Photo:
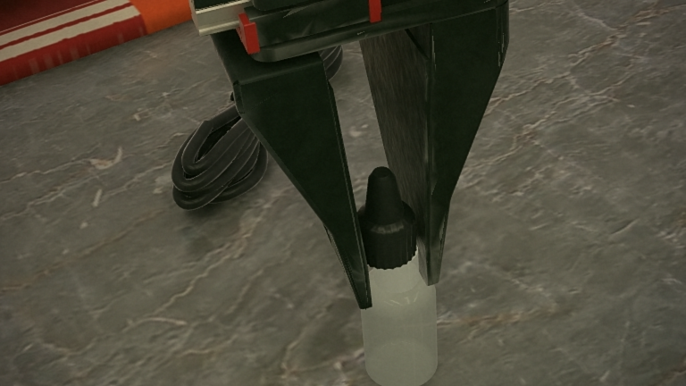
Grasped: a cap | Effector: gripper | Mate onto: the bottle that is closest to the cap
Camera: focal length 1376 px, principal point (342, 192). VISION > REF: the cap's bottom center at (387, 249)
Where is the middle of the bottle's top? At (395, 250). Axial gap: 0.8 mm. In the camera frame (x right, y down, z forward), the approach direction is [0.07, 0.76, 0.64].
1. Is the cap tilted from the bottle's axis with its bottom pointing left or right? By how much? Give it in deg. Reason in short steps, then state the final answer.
Bottom at (387, 249)
20 mm back along its center line: (382, 189)
If it were straight, that would be at (383, 190)
The difference has a component of 0.7 px left
At about 4.06 px/mm, that's 0.7 / 4.06 = 0.2 mm
Its top leans asin(0.2 / 20) = 1° that way, so its bottom points right
=> 1° right

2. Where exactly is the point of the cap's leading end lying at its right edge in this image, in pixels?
(416, 248)

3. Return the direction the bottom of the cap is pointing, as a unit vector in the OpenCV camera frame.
[0.07, 0.77, 0.63]

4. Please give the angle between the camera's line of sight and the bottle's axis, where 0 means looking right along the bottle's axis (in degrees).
48

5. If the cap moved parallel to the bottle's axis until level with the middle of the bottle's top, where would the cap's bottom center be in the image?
(387, 252)
